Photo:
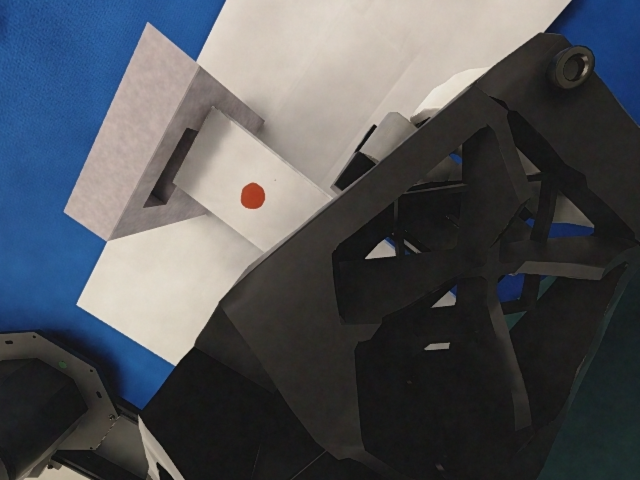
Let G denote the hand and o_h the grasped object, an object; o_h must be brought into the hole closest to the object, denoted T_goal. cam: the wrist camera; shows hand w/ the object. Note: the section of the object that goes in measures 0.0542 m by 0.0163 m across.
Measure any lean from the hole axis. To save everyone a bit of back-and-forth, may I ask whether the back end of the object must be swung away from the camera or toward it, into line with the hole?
Away

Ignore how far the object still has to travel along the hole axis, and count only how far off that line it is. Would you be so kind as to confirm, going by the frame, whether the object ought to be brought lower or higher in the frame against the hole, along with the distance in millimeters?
Lower, 21.1 mm

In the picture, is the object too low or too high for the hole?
It's too high in the picture.

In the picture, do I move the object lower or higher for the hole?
Move it lower in the picture.
